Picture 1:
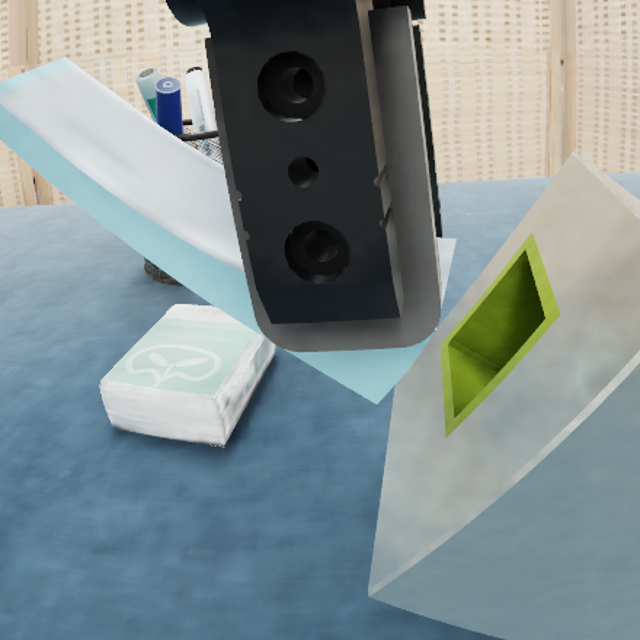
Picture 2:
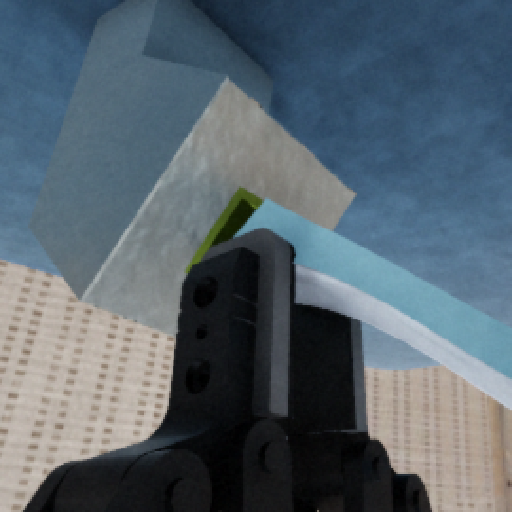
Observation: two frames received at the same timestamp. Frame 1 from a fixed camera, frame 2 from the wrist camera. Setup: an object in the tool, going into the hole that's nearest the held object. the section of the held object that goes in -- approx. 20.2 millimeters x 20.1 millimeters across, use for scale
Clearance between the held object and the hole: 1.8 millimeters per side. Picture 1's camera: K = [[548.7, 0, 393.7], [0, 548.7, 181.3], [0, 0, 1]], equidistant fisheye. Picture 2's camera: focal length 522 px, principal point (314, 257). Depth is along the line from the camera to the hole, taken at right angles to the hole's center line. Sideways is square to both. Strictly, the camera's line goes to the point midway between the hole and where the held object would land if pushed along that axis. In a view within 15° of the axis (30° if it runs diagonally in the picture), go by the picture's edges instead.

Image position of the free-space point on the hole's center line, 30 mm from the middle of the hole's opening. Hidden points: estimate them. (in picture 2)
(317, 295)
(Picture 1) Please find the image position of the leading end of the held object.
(419, 328)
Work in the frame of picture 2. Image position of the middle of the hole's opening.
(250, 250)
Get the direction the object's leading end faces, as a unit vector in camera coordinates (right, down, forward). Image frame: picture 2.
[-0.63, -0.35, 0.70]
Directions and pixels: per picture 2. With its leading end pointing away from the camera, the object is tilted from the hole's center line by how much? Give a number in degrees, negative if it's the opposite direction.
-1
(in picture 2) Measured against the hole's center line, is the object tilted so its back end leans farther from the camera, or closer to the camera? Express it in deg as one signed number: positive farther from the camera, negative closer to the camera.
1
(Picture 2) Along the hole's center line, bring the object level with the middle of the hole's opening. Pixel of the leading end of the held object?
(239, 232)
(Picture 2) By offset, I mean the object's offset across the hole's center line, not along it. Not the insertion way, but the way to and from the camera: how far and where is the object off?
6.5 mm too close to the camera
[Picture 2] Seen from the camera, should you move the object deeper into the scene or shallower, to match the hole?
Deeper
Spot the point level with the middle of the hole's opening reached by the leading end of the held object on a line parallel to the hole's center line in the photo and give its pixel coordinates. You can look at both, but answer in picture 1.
(483, 365)
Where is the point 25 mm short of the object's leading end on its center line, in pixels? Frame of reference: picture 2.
(328, 286)
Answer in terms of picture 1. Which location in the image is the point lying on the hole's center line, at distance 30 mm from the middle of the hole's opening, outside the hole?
(330, 235)
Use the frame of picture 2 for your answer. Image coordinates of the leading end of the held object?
(263, 247)
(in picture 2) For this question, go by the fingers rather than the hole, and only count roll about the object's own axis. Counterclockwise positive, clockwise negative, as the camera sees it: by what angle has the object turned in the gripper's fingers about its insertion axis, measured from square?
-16°
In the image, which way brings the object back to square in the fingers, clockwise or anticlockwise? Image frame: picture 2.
anticlockwise
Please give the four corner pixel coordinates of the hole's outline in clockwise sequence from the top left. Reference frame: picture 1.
(524, 248), (549, 315), (449, 425), (447, 343)
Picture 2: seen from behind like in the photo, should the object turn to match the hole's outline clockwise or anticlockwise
anticlockwise
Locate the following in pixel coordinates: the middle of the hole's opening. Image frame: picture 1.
(490, 332)
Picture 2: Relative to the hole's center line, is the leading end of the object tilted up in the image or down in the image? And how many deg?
1 deg down
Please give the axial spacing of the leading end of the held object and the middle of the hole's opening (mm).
11.8
